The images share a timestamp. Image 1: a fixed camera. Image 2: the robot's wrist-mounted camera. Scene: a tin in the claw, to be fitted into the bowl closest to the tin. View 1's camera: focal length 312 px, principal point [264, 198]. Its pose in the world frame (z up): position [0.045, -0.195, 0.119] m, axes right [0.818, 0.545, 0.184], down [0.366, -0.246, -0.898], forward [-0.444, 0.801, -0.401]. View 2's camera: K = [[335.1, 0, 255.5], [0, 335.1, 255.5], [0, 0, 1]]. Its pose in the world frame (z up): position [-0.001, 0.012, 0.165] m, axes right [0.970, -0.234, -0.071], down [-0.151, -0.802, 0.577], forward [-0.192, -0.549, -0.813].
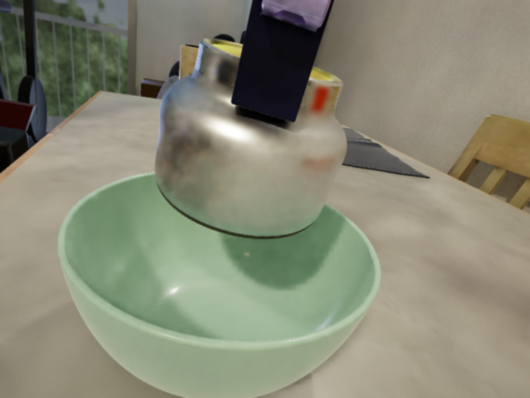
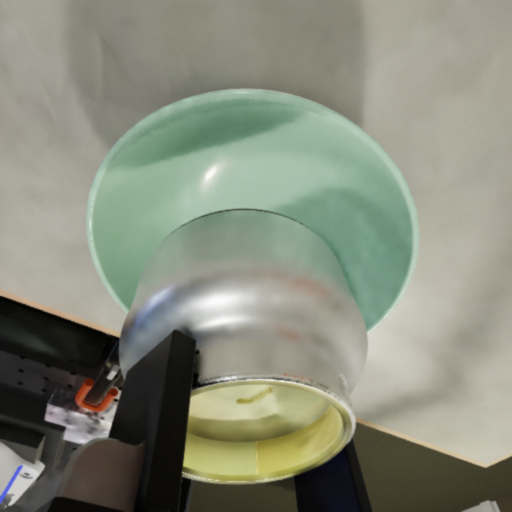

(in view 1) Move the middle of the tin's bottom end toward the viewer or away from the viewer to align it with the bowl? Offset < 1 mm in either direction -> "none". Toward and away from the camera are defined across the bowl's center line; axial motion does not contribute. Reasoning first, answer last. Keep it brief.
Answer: View 1: leading end at [240, 188], bowl at [232, 222]
View 2: leading end at [242, 291], bowl at [248, 268]
Let g be the gap along the axis, d the offset away from view 1's camera, and s the offset to the right in view 1
s ≈ 1.0 mm
In view 1 it looks 17.3 mm out along the axis: 0.88 g + 0.48 d = 17.3
In view 2 it looks -0.8 mm across the axis (right is positive): -0.82 d + 0.57 s = -0.8
Solving: g = 18.7 mm, d = 1.7 mm
Final answer: toward
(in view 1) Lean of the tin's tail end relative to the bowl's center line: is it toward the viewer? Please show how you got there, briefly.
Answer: If it were straight, the tin would be seen about 68° from end-on
It's seen about 62° from end-on
Its tail end leans 68 - 62 = 6° toward the viewer, so its leading end points away from the viewer
Final answer: yes
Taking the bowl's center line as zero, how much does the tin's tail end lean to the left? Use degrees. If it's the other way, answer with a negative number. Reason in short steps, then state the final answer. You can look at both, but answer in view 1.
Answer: Leading end at [240, 188]
30 mm back along its center line: [255, 131]
If it were straight, that would be at [250, 128]
The difference has a component of 5.3 px to the right
At about 2.21 px/mm, that's 5.3 / 2.21 = 2.4 mm
Its tail end leans asin(2.4 / 30) = 5° that way, so its leading end points to the left
Final answer: -5
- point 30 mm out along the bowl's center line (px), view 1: [241, 167]
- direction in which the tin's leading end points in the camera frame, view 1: [-0.26, 0.83, 0.49]
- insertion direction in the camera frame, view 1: [-0.18, 0.90, 0.40]
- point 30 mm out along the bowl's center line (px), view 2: [241, 314]
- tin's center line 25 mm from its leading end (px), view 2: [244, 338]
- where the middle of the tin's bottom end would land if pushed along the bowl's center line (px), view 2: [247, 264]
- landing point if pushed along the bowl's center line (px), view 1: [234, 221]
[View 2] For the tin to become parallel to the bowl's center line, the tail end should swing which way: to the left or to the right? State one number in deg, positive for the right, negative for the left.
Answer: -8
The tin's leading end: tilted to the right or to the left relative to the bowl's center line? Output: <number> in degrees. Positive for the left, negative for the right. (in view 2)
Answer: 8
